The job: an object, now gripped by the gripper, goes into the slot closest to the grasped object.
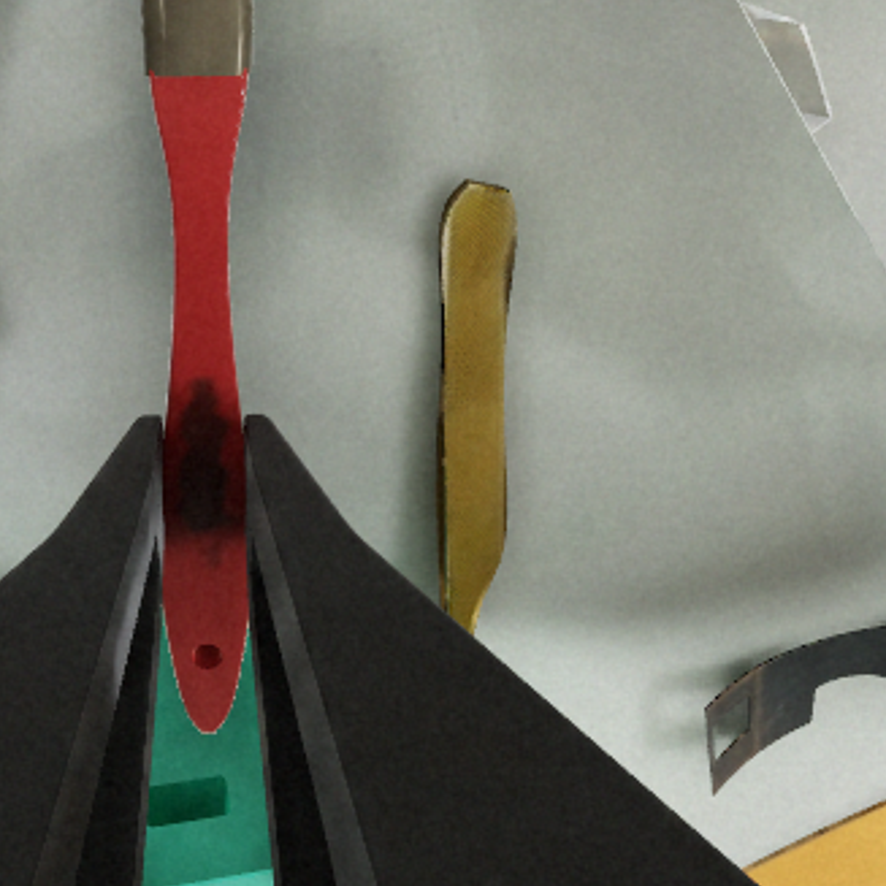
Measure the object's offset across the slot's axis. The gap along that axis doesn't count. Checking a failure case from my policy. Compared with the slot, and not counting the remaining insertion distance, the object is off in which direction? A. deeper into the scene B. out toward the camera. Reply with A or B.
A
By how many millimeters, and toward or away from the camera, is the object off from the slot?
1.7 mm away from the camera.
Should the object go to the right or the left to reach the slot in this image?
The left
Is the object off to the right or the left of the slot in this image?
The right
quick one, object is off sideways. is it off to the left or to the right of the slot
to the right
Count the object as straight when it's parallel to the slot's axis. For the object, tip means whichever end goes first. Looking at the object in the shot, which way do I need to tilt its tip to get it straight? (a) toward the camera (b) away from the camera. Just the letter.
b
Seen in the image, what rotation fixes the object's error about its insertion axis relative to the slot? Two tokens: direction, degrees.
anticlockwise 8
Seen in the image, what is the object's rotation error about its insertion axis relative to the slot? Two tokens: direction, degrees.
clockwise 8
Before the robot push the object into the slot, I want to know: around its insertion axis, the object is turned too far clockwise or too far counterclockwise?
Too far clockwise
